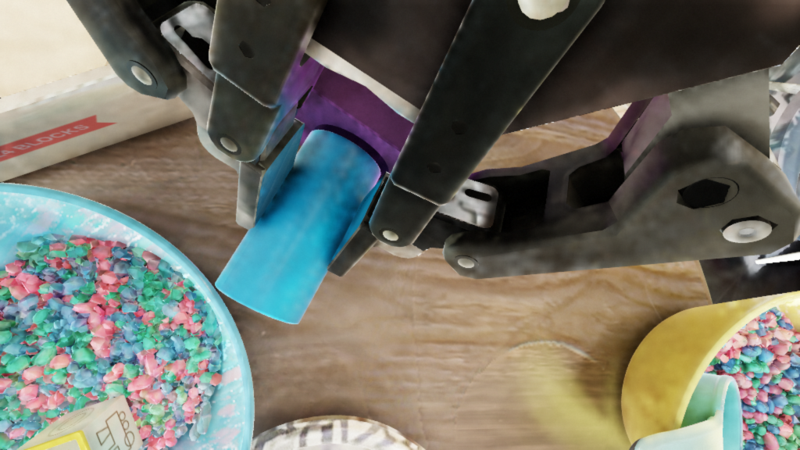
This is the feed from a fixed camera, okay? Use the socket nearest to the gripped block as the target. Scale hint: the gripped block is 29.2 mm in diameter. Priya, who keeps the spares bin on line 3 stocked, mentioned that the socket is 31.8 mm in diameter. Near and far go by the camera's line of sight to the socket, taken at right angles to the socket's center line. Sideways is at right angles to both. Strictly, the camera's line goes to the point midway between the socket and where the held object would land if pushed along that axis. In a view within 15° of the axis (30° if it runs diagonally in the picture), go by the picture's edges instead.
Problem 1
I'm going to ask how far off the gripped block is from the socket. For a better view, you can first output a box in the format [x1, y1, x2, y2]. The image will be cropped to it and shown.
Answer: [240, 90, 540, 390]
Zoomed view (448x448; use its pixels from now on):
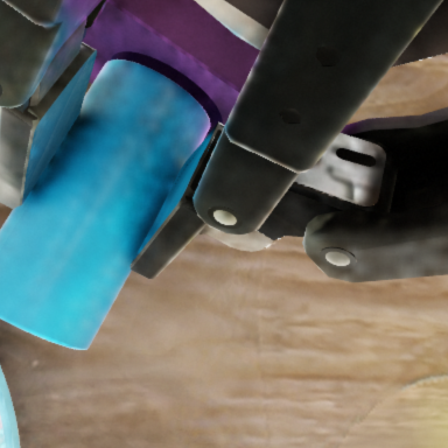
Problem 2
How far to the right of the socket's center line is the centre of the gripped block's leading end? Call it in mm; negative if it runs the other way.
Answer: -1.5
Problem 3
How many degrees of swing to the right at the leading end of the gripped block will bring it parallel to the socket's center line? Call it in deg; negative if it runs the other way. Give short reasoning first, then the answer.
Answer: Leading end at (158, 97)
50 mm back along its center line: (50, 280)
If it were straight, that would be at (46, 278)
The difference has a component of 4.9 px to the right
At about 4.68 px/mm, that's 4.9 / 4.68 = 1.0 mm
Its back end leans asin(1.0 / 50) = 1° that way, so its leading end points to the left
So: 1
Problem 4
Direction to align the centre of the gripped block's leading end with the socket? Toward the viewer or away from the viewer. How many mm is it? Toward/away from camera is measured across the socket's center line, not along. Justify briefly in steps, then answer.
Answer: Leading end at (158, 97), socket at (166, 96)
Gap along the axis ≈ 2.4 mm
Pushed straight in, it lands at (163, 89)
Its miss has a component of 3.9 px toward the viewer
Scale that way ≈ 1.57 px/mm
Offset = 3.9 / 1.57 = 2.5 mm
So: away, 2.5 mm
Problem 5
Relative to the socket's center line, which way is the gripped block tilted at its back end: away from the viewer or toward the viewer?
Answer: away
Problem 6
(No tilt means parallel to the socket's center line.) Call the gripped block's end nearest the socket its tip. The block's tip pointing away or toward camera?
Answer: toward
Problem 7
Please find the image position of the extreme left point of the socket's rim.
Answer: (110, 59)
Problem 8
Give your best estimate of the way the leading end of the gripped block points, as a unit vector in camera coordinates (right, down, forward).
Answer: [0.44, -0.86, 0.24]
